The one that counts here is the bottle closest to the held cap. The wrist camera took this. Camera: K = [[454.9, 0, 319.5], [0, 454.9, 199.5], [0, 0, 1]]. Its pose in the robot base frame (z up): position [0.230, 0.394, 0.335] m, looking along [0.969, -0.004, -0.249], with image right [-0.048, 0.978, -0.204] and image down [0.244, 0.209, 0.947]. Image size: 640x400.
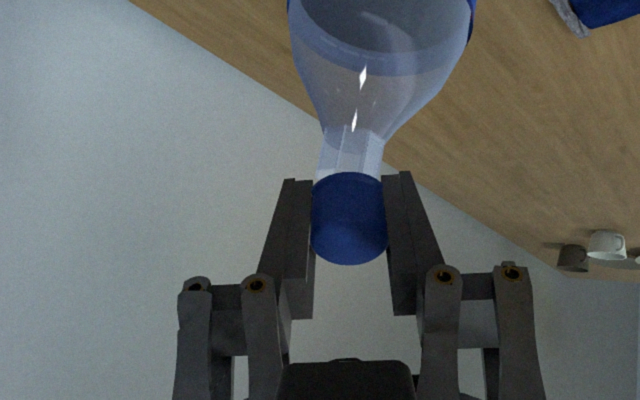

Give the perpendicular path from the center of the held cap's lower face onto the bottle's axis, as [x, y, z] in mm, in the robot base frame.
[1.2, -2.8, 0.0]
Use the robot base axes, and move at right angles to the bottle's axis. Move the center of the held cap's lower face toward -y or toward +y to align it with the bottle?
-y
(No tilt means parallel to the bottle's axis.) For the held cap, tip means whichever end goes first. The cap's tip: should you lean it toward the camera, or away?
toward
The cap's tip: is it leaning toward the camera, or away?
away
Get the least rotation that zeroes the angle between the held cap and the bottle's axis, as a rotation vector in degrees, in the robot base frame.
[8, 29, 0]
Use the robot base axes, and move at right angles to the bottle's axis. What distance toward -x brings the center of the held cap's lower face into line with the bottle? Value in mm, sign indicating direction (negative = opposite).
-1.2
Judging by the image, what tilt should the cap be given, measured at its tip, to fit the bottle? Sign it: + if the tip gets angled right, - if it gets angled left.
10°
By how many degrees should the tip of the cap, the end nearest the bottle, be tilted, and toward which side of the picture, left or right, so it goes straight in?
10° to the right
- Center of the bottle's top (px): (345, 180)
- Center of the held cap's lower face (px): (348, 201)
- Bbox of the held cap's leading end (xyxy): [307, 171, 388, 227]
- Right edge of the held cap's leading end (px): (388, 204)
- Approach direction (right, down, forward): [0.20, -0.95, 0.25]
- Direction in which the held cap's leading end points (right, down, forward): [0.01, -0.73, 0.68]
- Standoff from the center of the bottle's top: 9.1 mm
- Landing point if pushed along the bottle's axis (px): (352, 180)
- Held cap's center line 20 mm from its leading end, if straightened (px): (338, 247)
